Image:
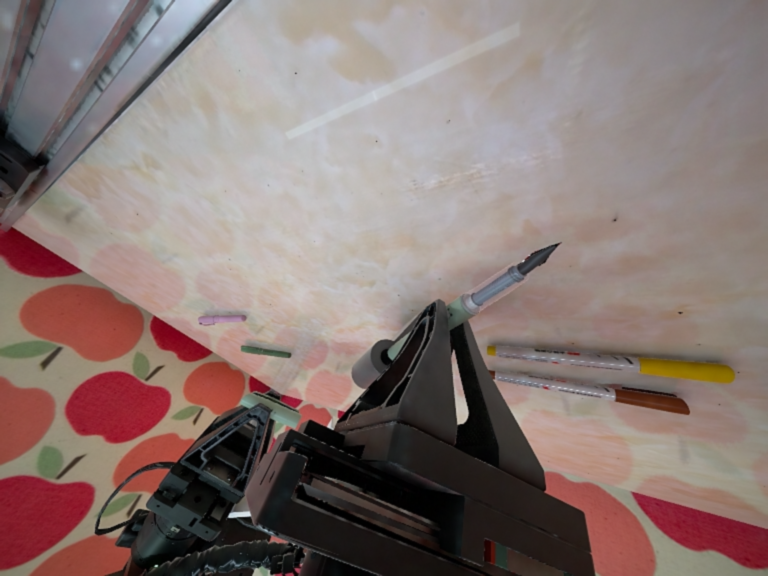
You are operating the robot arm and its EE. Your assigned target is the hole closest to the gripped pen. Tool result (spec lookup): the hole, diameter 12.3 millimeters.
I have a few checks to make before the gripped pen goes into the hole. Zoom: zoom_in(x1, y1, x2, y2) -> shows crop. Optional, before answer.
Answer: zoom_in(350, 310, 450, 410)
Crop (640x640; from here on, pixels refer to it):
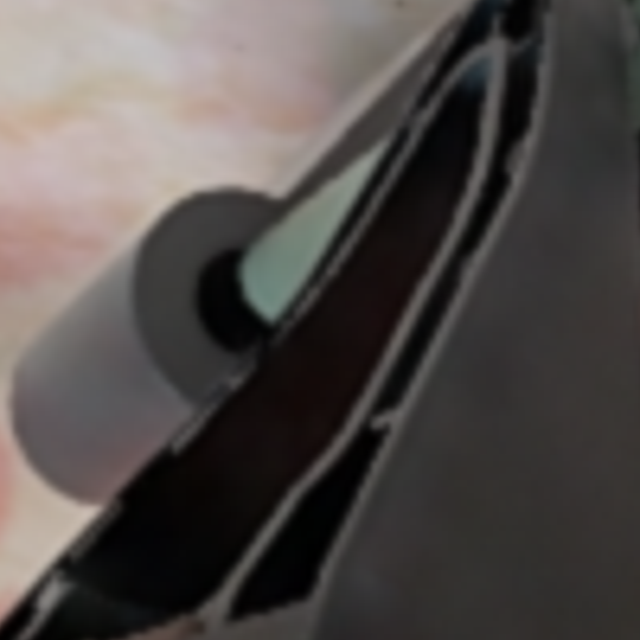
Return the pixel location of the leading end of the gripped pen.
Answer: (274, 284)
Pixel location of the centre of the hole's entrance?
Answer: (245, 302)
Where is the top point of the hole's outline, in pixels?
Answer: (245, 248)
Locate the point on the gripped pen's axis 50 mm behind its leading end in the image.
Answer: (535, 113)
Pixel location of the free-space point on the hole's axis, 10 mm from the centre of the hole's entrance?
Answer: (280, 277)
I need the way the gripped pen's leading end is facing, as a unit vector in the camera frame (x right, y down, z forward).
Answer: [-0.44, 0.50, 0.74]
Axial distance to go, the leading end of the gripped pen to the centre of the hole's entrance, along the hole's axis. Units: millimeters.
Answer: 1.7 mm
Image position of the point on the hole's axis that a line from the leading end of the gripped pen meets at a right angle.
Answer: (251, 298)
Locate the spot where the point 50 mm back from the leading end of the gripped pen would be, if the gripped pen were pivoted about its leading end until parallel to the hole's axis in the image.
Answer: (491, 129)
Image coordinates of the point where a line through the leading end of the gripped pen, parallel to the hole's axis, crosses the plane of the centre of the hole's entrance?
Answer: (268, 288)
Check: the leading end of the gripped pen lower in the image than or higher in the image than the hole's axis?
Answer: Higher
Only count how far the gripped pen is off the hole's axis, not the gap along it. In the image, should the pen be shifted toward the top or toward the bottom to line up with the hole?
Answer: Toward the bottom
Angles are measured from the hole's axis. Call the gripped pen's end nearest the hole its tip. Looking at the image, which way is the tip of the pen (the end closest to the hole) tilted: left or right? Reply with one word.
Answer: left
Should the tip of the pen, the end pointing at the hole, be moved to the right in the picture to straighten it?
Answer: Yes
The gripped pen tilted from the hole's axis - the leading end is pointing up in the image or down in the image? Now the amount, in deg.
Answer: Down, 3°
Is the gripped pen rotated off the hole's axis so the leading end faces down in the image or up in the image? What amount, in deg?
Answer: Down, 3°
